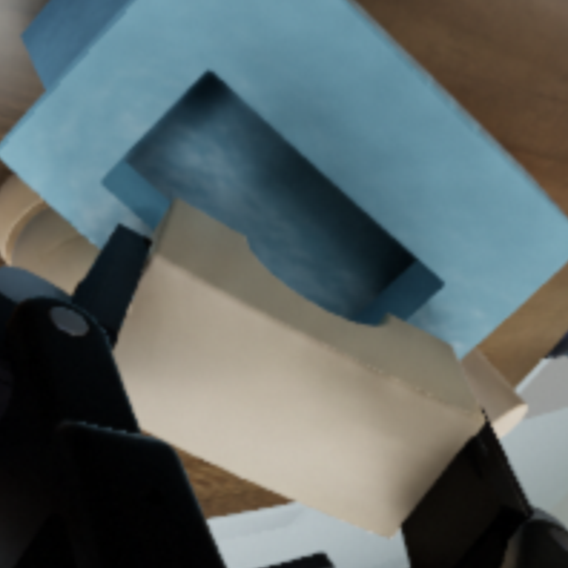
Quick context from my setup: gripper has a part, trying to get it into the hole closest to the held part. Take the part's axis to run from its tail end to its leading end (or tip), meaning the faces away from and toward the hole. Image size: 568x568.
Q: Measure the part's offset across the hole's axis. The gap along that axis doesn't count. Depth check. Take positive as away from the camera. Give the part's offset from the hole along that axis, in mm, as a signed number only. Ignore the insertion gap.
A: +19.2
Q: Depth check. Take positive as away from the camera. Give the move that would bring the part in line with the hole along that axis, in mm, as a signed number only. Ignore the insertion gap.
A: -19.2
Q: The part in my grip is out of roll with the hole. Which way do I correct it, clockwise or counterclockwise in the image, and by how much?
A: Clockwise, by 13.1°.
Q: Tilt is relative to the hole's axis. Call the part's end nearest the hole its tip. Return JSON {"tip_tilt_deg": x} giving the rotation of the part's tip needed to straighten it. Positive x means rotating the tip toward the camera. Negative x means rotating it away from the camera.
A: {"tip_tilt_deg": 4.0}
